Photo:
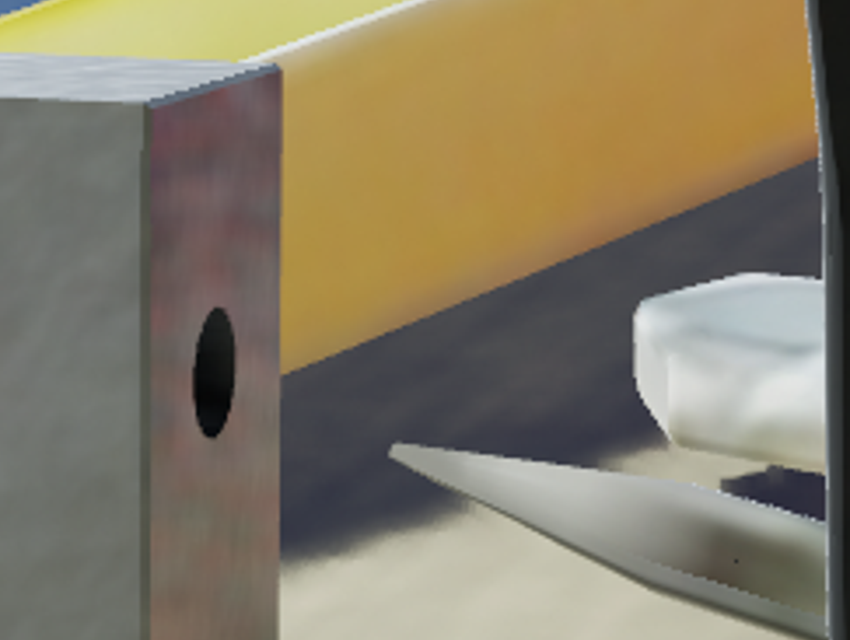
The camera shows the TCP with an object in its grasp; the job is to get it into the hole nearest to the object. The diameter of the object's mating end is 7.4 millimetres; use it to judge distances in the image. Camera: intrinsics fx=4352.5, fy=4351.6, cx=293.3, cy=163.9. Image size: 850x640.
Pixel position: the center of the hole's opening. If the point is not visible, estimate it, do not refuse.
(214, 373)

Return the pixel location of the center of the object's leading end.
(393, 450)

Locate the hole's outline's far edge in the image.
(235, 374)

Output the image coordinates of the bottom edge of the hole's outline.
(210, 440)

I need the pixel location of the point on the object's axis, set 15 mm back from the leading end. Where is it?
(606, 517)

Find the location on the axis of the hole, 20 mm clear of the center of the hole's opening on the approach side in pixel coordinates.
(511, 391)

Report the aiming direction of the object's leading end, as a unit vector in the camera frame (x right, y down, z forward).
[-0.87, -0.25, 0.42]

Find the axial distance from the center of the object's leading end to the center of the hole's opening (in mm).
13 mm

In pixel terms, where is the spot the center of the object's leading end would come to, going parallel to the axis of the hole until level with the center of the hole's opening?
(195, 437)

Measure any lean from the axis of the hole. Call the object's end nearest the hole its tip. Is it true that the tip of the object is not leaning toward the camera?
Yes

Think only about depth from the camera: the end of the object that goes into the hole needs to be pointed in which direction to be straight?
Toward the camera

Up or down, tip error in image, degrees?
Up 12°

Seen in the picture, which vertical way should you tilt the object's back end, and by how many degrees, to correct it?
Up, 12°

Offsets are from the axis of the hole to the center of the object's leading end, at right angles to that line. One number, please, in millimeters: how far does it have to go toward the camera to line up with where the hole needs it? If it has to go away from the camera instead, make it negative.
-3 mm

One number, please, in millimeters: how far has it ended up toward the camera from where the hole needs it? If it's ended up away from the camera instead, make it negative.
+3 mm
